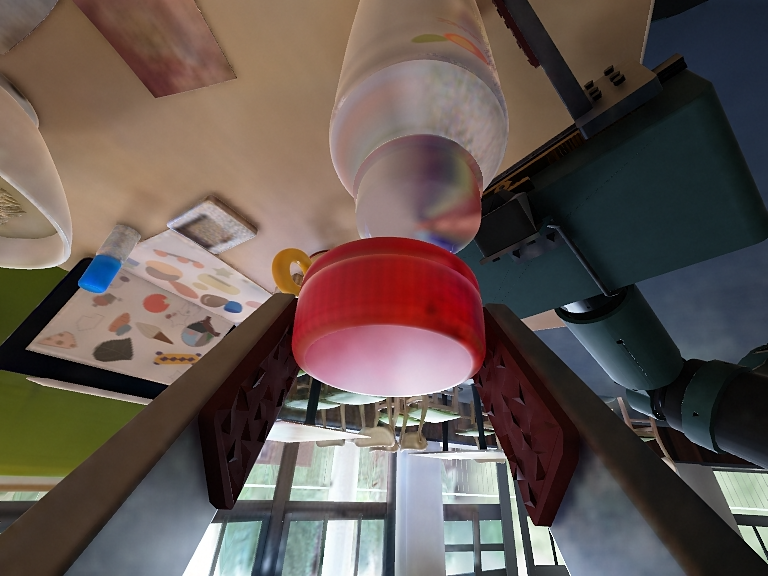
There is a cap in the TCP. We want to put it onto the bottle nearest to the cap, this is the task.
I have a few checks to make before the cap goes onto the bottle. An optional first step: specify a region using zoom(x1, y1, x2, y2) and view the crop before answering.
zoom(250, 130, 620, 500)
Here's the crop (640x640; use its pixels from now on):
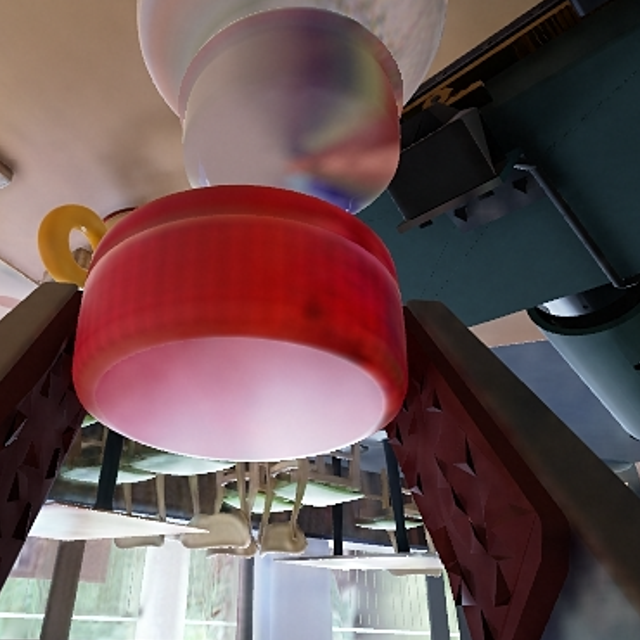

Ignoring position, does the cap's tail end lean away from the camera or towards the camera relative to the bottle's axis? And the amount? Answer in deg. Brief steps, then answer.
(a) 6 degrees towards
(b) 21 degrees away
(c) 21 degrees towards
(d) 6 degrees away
Leading end at [241, 293]
10 mm back along its center line: [239, 357]
If it were straight, that would be at [238, 361]
The difference has a component of 3.2 px towards the camera
At about 3.09 px/mm, that's 3.2 / 3.09 = 1.0 mm
Its tail end leans asin(1.0 / 10) = 6° that way, so its leading end points away from the camera
So: a

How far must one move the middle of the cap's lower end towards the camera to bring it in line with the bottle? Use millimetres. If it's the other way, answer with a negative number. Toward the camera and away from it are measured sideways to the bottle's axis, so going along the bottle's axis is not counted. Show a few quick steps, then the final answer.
Leading end at [241, 293], bottle at [289, 166]
Gap along the axis ≈ 25.9 mm
Pushed straight on, it lands at [247, 157]
Its miss has a component of 9.7 px towards the camera
Scale that way ≈ 4.28 px/mm
Offset = 9.7 / 4.28 = 2.3 mm
So: -2.3

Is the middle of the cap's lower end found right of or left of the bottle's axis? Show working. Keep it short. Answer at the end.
Leading end at [241, 293], bottle at [289, 166]
Gap along the axis ≈ 25.9 mm
Pushed straight on, it lands at [247, 157]
Its miss has a component of 41.8 px left
Scale that way ≈ 6.03 px/mm
Offset = 41.8 / 6.03 = 6.9 mm
So: left
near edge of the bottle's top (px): [294, 74]
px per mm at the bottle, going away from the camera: 4.2
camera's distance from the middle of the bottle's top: 9.0 cm
